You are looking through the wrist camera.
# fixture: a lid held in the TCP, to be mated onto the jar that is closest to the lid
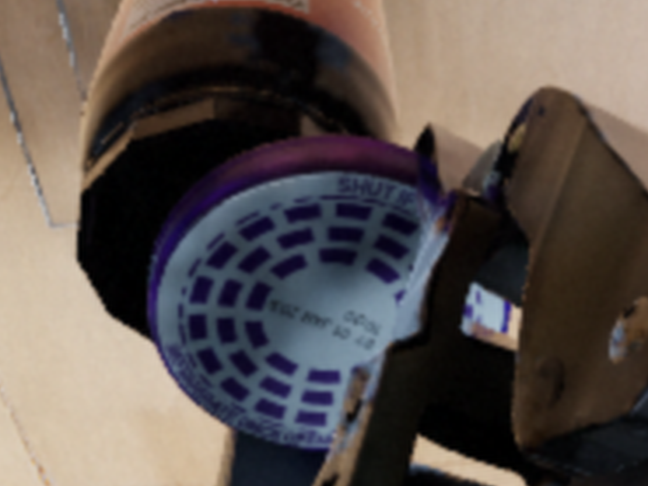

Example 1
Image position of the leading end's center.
(329, 293)
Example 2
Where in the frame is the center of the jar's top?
(229, 255)
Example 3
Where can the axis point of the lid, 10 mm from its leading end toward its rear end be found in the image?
(330, 326)
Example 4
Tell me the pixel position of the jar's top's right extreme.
(389, 261)
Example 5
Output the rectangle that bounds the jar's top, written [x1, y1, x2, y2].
[75, 119, 389, 365]
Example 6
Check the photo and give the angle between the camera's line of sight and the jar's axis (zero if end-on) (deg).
40
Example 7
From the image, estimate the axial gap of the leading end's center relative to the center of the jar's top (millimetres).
7
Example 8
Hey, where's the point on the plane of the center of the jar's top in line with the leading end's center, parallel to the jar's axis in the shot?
(328, 270)
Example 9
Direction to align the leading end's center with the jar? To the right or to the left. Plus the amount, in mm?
19 mm left
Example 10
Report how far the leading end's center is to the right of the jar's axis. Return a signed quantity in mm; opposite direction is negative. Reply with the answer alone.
19
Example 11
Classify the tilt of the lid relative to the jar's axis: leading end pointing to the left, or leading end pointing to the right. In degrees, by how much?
0°
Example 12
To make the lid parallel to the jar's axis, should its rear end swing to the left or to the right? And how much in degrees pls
0°
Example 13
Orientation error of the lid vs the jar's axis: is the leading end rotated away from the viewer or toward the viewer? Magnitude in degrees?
6° away
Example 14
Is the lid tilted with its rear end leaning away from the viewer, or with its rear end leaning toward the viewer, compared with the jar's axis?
toward
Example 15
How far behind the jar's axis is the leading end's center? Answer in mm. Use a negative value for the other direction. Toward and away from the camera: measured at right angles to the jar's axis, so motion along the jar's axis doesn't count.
3
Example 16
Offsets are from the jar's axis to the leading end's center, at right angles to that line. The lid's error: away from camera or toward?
Away from the camera.
